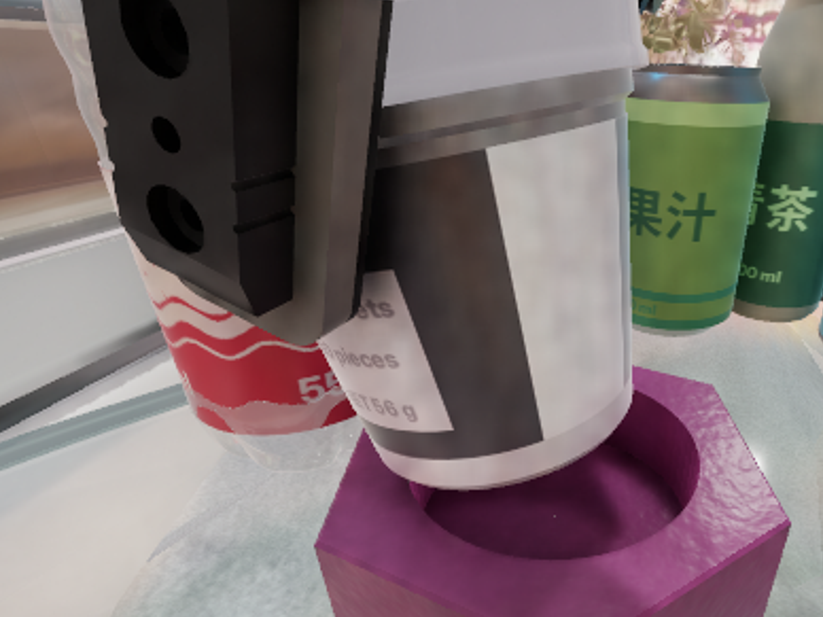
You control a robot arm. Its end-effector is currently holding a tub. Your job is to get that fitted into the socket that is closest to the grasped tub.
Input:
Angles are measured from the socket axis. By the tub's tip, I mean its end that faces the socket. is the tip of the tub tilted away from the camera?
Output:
no

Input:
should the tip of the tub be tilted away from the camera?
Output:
yes

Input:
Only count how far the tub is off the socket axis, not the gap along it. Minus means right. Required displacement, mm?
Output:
-9.8 mm

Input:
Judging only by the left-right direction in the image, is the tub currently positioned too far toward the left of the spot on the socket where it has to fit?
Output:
Yes

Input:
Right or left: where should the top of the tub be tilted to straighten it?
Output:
right
